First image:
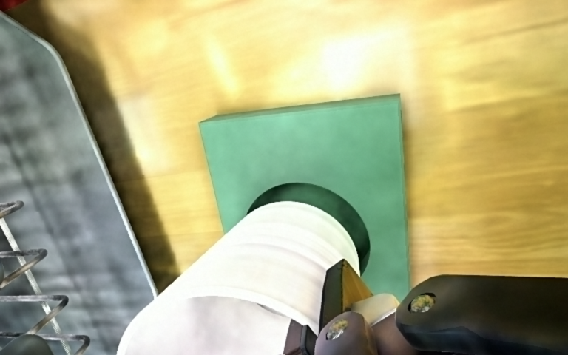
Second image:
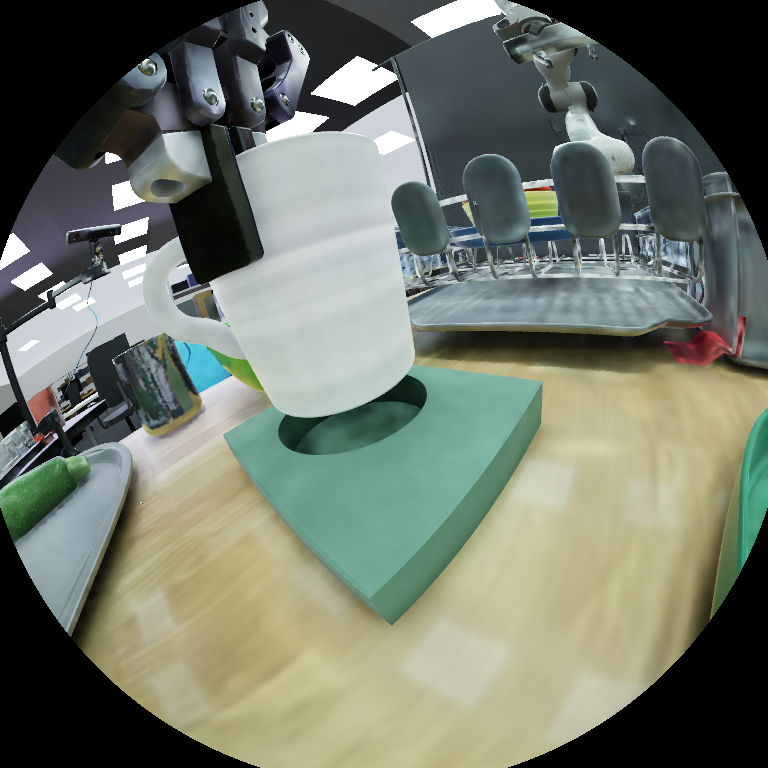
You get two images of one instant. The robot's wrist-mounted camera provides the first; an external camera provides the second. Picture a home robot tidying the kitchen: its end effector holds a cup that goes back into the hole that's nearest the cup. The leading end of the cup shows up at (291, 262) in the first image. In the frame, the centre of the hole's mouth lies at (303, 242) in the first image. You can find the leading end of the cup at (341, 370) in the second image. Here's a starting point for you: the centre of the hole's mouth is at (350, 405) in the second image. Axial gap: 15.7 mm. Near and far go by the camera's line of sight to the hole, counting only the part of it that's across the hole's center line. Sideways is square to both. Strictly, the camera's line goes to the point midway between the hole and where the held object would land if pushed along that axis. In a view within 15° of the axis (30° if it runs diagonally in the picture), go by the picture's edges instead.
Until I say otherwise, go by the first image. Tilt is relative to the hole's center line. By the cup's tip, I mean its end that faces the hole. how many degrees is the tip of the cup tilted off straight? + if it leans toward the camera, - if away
-7°

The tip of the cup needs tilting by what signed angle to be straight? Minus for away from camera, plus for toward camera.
+7°

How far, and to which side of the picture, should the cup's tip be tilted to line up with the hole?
2° to the right

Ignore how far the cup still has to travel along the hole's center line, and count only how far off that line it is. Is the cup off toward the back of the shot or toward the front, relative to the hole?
Toward the back

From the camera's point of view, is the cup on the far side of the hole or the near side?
The far side

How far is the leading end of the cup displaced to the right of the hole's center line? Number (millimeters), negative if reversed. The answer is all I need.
-1.0

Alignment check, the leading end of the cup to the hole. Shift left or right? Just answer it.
right
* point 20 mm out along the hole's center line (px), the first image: (293, 264)
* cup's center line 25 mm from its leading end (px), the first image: (281, 290)
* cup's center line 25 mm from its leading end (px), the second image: (322, 316)
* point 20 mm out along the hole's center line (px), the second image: (336, 363)
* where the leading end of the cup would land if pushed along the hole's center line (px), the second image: (351, 402)
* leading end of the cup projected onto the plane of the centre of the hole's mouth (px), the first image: (300, 246)

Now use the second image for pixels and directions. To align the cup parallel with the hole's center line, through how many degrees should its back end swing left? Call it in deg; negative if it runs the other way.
-2

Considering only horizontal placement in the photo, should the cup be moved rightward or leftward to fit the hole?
It should be moved leftward.

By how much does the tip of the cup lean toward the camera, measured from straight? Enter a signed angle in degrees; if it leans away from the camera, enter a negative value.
-8°

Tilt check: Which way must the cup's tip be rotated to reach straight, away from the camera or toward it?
The tip must be rotated 8° toward the camera.
